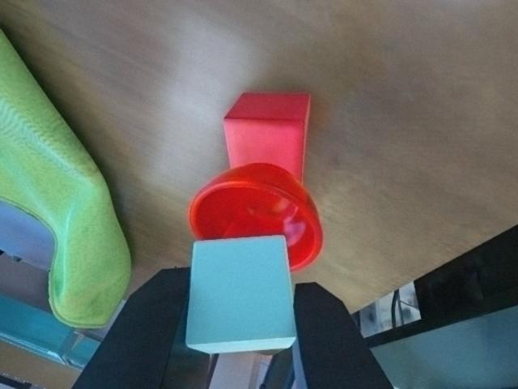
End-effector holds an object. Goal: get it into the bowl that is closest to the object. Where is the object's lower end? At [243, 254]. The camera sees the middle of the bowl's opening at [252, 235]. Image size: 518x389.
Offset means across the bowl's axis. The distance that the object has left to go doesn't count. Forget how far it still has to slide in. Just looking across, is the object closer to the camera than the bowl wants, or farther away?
closer
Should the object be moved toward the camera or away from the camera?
away from the camera
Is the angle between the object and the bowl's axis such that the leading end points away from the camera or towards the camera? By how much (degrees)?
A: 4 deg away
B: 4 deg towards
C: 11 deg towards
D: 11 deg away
C
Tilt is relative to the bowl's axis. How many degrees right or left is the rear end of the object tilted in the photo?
19° right.
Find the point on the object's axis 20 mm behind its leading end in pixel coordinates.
[245, 332]
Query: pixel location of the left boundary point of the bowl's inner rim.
[194, 216]
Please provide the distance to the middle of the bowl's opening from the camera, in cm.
9.2 cm
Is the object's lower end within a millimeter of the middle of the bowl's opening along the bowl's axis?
No
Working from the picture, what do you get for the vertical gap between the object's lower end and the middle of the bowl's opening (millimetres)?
13.8 mm
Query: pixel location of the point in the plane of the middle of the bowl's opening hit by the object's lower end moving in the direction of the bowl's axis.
[254, 219]
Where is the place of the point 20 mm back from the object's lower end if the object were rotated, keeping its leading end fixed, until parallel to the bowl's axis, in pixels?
[220, 324]
